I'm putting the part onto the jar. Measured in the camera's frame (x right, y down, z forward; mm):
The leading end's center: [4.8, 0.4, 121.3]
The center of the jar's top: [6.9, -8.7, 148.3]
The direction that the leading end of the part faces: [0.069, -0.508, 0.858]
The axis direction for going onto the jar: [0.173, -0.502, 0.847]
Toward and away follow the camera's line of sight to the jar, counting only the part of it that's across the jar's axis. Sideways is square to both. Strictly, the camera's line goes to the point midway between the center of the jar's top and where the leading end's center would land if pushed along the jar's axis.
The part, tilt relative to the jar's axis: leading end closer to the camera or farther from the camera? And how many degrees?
1 degree farther
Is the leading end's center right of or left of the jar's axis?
right
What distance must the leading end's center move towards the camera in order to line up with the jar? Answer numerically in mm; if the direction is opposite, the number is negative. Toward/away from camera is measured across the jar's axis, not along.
-6.3
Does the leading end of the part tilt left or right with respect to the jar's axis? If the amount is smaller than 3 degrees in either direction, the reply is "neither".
left
